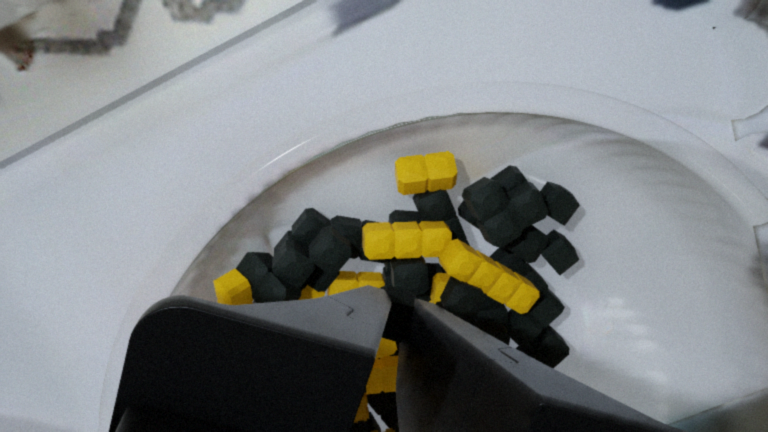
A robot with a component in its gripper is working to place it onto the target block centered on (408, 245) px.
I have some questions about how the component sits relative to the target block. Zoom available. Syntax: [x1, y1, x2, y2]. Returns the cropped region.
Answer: [260, 140, 520, 400]
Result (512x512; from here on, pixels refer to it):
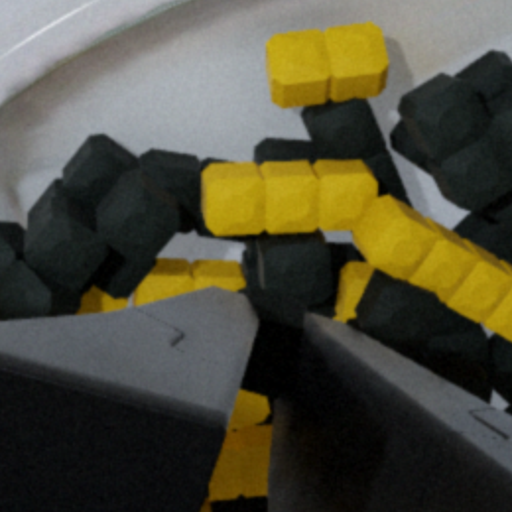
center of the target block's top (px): [292, 207]
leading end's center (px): [263, 327]
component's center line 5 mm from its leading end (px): [263, 350]
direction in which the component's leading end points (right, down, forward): [0.02, -0.37, 0.93]
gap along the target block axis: 34.6 mm
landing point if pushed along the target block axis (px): [228, 208]
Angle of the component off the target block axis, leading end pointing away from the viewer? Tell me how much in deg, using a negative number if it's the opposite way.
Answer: 0
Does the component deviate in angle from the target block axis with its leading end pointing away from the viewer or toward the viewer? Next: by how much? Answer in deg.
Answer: 0°
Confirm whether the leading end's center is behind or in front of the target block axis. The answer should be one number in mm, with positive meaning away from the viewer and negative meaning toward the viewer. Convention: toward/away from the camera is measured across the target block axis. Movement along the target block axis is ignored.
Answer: -2.7
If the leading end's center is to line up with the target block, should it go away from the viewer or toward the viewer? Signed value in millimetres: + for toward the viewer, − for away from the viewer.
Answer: -2.7
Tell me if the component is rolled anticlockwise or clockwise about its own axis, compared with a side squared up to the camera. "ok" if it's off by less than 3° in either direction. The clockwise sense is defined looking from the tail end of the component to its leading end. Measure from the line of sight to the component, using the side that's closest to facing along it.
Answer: clockwise
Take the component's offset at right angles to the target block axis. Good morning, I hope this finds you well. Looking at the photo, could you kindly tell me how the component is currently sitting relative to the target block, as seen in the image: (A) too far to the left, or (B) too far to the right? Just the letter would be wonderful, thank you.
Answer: A
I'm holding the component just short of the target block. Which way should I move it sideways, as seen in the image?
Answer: Right.
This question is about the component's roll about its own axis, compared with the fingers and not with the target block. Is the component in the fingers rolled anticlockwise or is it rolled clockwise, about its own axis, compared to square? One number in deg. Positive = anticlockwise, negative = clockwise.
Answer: -1
